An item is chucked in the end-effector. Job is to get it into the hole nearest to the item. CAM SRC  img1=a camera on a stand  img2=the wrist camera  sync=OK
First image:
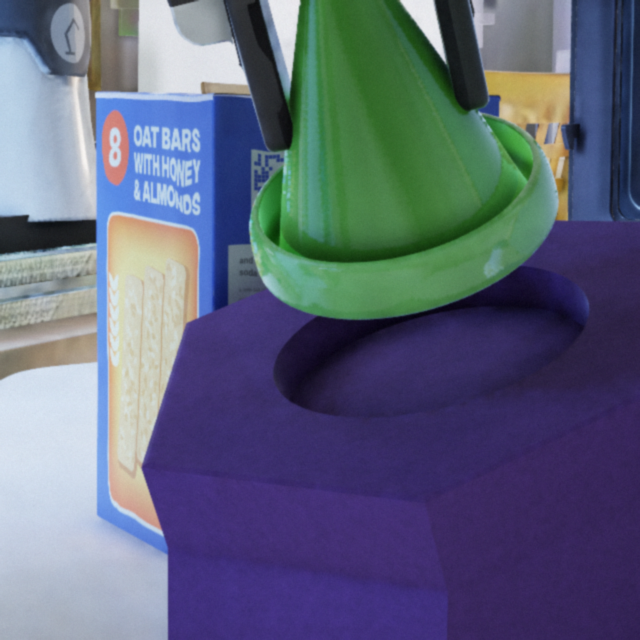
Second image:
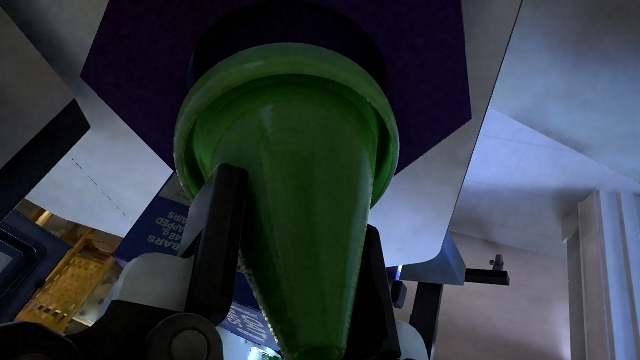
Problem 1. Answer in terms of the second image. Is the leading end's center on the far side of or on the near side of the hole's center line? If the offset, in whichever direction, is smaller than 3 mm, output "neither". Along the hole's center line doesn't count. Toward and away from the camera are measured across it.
neither
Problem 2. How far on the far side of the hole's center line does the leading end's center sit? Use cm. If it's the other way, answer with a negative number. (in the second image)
-0.14
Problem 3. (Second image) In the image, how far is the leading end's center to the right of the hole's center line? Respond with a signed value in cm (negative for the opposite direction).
-0.03
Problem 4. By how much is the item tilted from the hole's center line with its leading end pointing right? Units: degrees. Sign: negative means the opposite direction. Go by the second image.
-5
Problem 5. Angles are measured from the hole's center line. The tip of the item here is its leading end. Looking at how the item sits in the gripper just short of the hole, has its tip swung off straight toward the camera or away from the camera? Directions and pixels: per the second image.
Its tip has swung 8° away from the camera.
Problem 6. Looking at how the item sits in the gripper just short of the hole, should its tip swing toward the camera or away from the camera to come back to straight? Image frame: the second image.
Its tip should swing 8° toward the camera.
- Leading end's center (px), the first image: [407, 231]
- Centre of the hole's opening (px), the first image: [429, 336]
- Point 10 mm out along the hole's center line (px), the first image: [419, 298]
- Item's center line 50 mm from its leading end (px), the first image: [355, 37]
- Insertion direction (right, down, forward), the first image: [0.24, 0.88, 0.40]
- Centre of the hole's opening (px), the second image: [290, 100]
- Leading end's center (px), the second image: [288, 145]
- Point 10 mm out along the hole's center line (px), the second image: [290, 116]
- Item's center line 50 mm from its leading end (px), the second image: [305, 269]
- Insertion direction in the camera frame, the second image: [-0.04, -0.74, 0.67]
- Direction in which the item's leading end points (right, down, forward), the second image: [-0.14, -0.64, 0.75]
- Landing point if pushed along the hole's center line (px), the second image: [289, 97]
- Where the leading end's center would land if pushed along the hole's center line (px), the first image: [433, 336]
